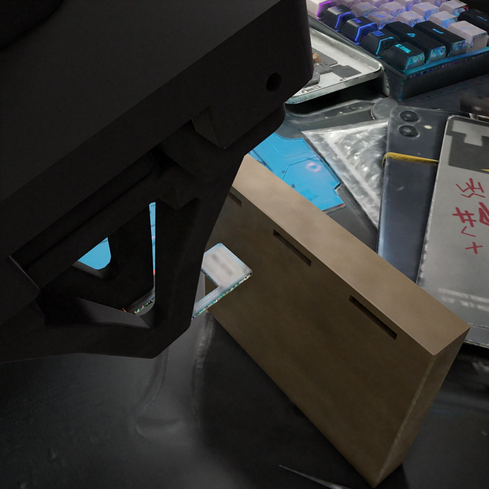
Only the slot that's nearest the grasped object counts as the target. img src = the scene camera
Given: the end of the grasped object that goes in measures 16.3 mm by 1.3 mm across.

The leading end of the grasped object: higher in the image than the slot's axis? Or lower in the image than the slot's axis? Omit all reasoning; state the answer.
Higher

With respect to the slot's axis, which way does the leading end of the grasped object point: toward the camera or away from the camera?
Toward

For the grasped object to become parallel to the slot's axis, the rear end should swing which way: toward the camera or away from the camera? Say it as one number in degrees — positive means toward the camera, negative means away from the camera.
8
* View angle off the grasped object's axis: 72°

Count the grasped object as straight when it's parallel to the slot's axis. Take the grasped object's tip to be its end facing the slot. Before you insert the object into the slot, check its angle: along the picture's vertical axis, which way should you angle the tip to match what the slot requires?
Down

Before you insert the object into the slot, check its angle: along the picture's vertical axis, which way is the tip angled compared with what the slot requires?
Up
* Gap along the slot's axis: 17 mm
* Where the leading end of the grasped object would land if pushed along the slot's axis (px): (278, 234)
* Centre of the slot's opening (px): (291, 247)
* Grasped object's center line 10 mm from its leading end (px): (210, 275)
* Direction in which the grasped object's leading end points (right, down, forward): [0.78, -0.53, 0.33]

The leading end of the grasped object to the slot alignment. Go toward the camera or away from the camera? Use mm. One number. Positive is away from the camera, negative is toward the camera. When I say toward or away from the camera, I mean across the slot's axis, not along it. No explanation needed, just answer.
-3

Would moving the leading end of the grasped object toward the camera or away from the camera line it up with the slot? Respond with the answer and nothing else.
Toward

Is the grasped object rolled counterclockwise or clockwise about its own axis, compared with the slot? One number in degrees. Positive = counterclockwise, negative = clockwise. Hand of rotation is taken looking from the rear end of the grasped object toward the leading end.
1
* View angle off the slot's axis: 59°
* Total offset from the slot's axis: 6 mm
